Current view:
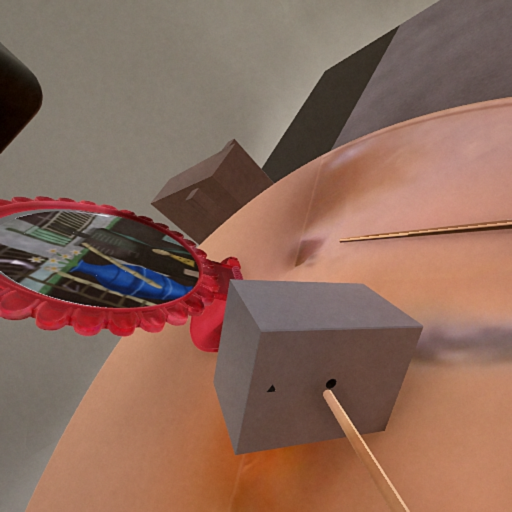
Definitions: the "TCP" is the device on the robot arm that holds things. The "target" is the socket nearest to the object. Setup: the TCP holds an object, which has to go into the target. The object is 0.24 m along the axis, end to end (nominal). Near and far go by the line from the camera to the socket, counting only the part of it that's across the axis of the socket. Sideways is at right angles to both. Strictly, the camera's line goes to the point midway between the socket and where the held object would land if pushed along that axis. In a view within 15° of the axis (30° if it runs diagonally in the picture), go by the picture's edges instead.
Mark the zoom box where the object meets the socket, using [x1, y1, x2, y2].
[270, 360, 370, 460]
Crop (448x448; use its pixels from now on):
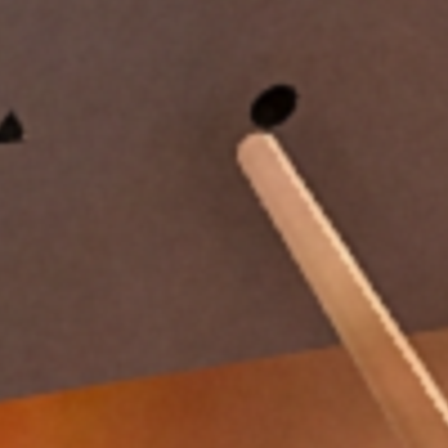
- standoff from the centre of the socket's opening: 4.4 mm
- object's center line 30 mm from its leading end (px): (413, 406)
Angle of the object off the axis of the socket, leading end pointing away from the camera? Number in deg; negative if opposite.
12
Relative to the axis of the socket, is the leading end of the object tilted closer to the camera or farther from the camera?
farther
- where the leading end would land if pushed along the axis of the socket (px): (233, 118)
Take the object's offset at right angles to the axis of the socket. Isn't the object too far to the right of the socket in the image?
No
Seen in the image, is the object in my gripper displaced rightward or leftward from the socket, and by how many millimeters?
Leftward, 3.8 mm
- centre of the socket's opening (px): (274, 106)
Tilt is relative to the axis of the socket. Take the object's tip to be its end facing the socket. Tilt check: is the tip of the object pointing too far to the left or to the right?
right
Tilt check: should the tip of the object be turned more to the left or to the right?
left
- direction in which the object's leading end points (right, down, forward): [-0.17, -0.21, 0.96]
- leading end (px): (257, 152)
